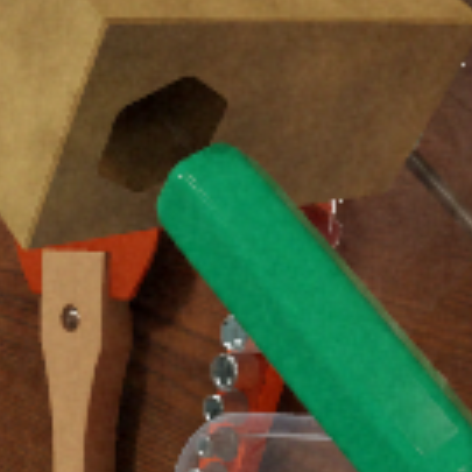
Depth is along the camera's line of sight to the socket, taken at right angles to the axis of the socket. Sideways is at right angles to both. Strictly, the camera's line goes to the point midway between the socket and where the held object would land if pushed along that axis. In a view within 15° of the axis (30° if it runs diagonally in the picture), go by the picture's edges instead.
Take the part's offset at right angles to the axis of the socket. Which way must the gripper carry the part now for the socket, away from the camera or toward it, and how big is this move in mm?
Away from the camera, 2 mm.
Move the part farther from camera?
Yes
